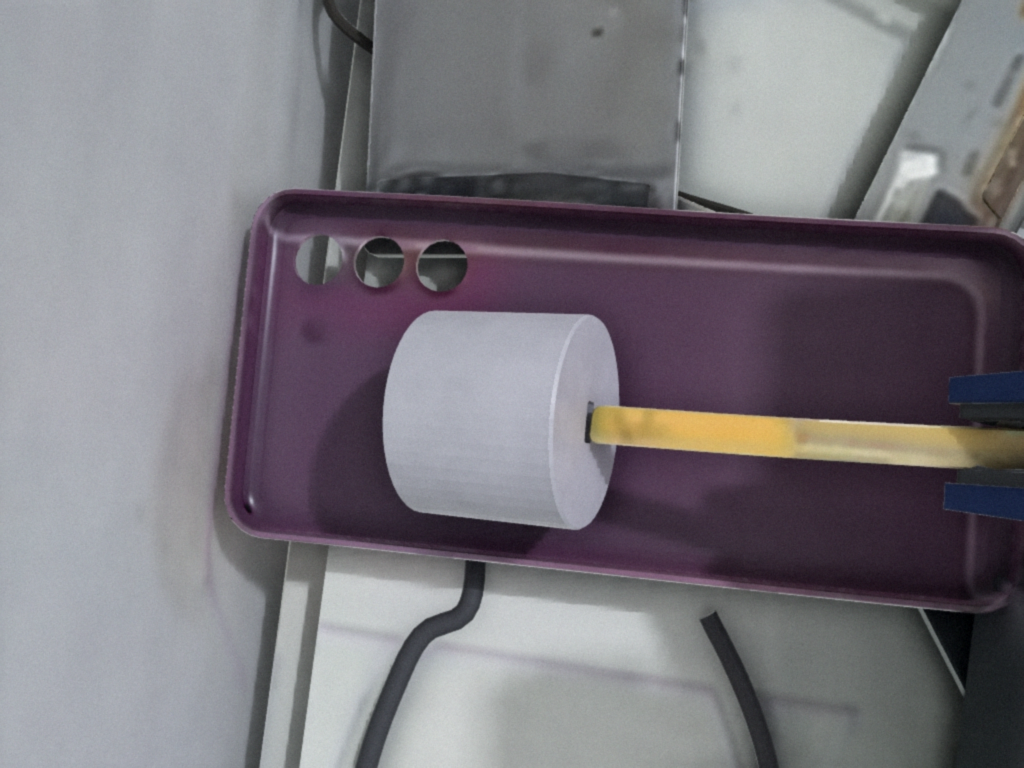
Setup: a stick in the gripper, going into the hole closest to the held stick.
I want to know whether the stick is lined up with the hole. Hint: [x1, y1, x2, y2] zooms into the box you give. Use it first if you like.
[510, 290, 760, 540]
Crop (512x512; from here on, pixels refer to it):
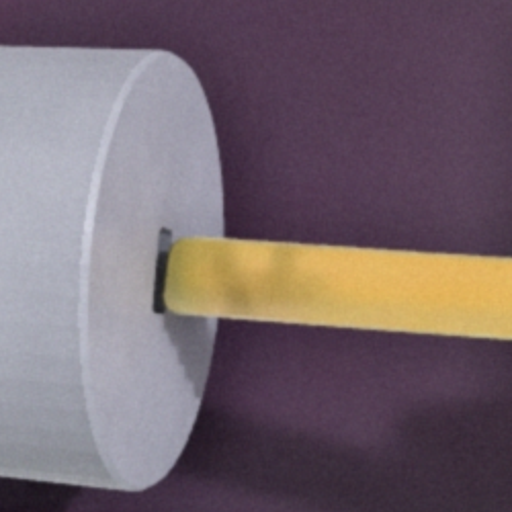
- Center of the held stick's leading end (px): [168, 274]
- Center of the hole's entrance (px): [162, 270]
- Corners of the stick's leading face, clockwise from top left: [163, 237], [176, 237], [173, 312], [160, 313]
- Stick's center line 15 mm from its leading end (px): [336, 285]
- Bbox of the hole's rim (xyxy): [151, 225, 172, 315]
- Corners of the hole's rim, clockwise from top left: [159, 225], [172, 230], [165, 315], [151, 312]
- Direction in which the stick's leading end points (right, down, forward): [-0.87, -0.04, 0.48]
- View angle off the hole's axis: 72°
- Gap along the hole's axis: 0.4 mm
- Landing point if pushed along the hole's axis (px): [163, 274]

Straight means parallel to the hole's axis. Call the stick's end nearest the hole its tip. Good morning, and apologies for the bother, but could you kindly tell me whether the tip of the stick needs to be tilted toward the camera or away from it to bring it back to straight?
Toward

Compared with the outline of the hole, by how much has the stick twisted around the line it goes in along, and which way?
Anticlockwise, 7°.

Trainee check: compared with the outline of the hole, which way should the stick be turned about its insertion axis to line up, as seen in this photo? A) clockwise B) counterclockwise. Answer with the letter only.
A

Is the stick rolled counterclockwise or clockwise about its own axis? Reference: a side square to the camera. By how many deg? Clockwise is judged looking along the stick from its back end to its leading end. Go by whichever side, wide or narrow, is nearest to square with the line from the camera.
3° counterclockwise
